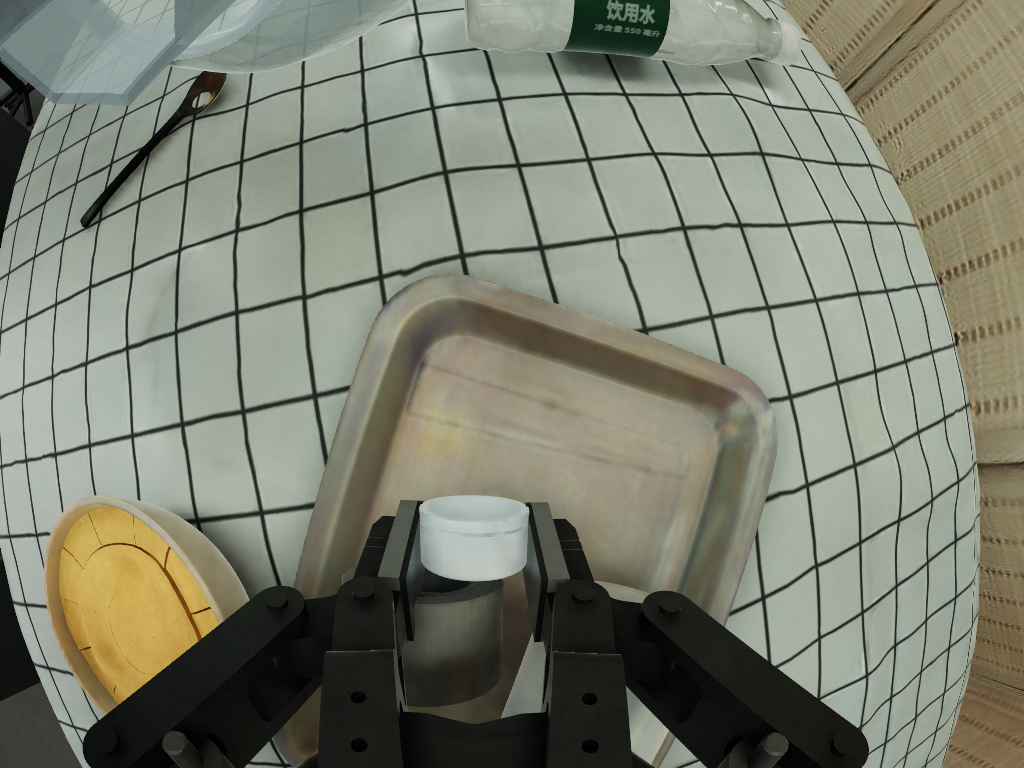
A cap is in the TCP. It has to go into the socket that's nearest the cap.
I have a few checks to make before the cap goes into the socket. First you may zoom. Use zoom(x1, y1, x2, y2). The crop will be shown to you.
zoom(400, 320, 770, 690)
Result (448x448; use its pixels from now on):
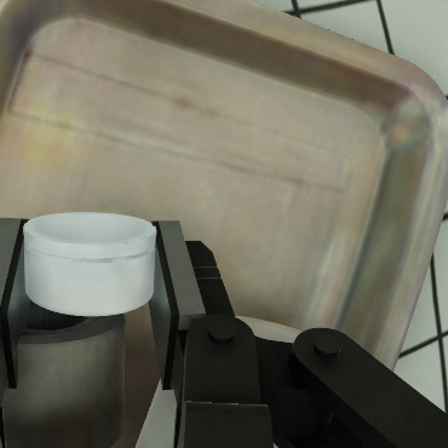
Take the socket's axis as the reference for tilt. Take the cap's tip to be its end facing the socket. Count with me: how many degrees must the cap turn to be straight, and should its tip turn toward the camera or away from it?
6 degrees, toward the camera.
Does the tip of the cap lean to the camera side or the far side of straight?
It leans to the far side, by 6°.
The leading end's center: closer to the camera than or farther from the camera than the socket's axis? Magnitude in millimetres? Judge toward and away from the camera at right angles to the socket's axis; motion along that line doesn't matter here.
Closer, 8 mm
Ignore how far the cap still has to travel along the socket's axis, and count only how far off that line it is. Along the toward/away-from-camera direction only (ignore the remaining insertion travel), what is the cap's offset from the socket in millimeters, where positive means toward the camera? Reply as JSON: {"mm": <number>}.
{"mm": 8}
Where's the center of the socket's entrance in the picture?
(27, 311)
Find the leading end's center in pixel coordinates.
(89, 293)
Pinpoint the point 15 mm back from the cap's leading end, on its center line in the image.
(89, 233)
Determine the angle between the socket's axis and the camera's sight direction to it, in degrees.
73 degrees
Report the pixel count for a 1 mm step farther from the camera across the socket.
1.1
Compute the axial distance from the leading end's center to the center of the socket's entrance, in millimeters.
7 mm
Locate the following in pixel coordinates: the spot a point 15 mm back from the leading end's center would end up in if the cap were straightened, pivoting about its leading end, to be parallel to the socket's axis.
(89, 231)
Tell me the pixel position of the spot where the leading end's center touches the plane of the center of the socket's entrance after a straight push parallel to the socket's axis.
(89, 322)
